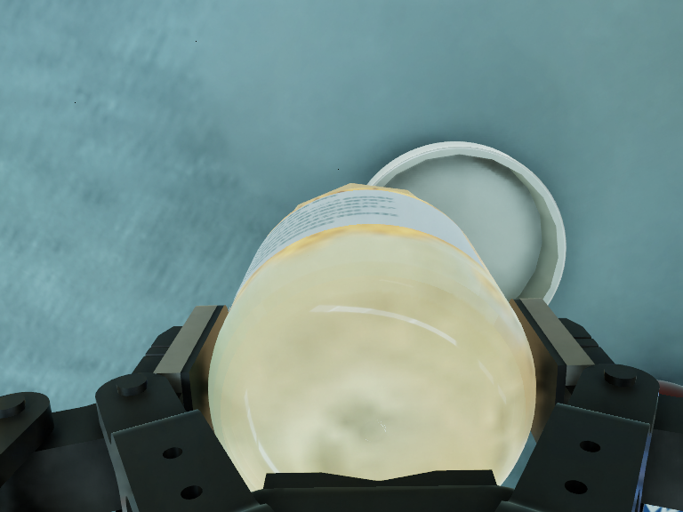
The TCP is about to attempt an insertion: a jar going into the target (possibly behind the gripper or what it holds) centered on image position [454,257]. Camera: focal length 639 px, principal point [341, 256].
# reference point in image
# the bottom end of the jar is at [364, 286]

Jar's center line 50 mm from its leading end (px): [369, 363]
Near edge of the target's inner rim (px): [434, 157]
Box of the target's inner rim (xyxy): [352, 154, 557, 349]
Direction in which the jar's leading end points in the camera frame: [0.01, -0.30, 0.95]
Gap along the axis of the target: 13 mm
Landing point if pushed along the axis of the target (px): [364, 272]
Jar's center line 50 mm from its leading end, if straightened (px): [365, 360]

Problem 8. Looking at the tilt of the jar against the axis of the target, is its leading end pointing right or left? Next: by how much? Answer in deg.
Left, 1°

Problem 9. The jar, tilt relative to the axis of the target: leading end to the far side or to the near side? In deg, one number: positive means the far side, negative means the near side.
-1
